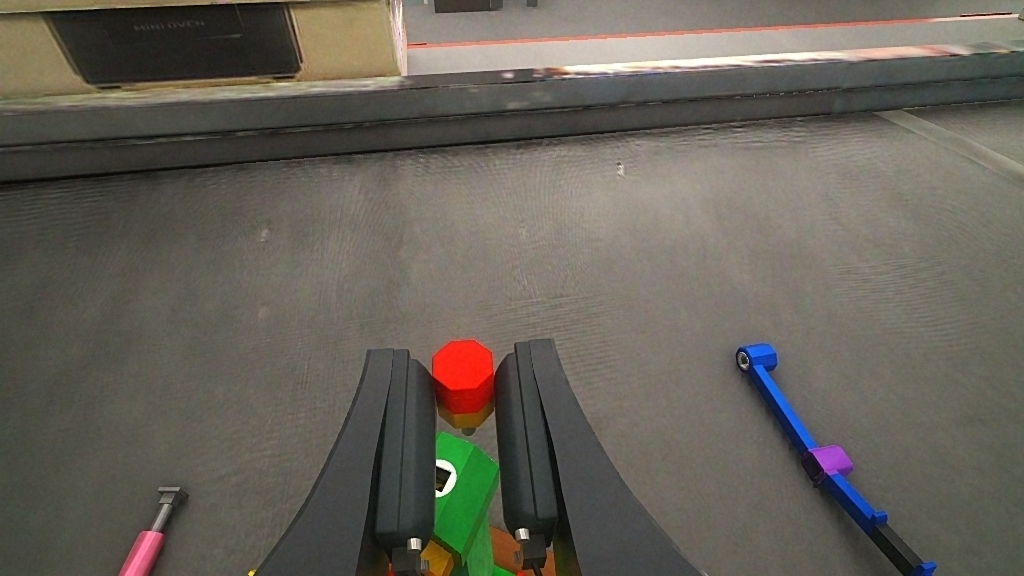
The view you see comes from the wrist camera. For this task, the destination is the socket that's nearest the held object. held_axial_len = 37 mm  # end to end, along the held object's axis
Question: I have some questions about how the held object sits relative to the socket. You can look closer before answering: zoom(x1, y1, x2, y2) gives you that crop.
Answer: zoom(380, 380, 540, 540)
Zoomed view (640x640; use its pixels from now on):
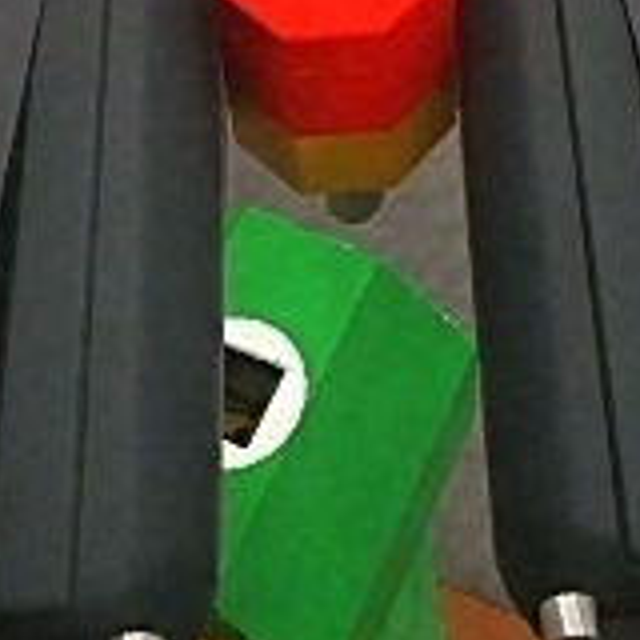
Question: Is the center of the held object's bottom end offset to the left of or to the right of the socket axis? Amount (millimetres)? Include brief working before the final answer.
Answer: Bottom at (354, 205), socket at (228, 391)
Gap along the axis ≈ 19.4 mm
Pushed straight in, it lands at (367, 318)
Its miss has a component of 149.1 px right
Scale that way ≈ 11.87 px/mm
Offset = 149.1 / 11.87 = 12.6 mm
=> 12.6 mm right
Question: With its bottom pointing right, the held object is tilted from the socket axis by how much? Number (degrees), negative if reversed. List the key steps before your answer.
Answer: Bottom at (354, 205)
20 mm back along its center line: (342, 71)
If it were straight, that would be at (338, 66)
The difference has a component of 2.9 px right
At about 13.88 px/mm, that's 2.9 / 13.88 = 0.2 mm
Its tail end leans asin(0.2 / 20) = 1° that way, so its bottom points left
=> -1
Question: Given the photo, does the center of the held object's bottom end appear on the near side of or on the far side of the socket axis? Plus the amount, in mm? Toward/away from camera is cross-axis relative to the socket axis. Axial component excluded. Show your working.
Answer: Bottom at (354, 205), socket at (228, 391)
Gap along the axis ≈ 19.4 mm
Pushed straight in, it lands at (367, 318)
Its miss has a component of 39.4 px to the far side
Scale that way ≈ 11.1 px/mm
Offset = 39.4 / 11.1 = 3.5 mm
=> 3.5 mm to the far side
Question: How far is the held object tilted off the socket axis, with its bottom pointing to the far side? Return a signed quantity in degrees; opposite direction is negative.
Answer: 1
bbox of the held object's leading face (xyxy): [325, 179, 383, 232]
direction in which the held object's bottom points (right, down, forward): [-0.02, 0.70, 0.71]
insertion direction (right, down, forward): [-0.01, 0.72, 0.70]
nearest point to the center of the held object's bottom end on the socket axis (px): (203, 281)
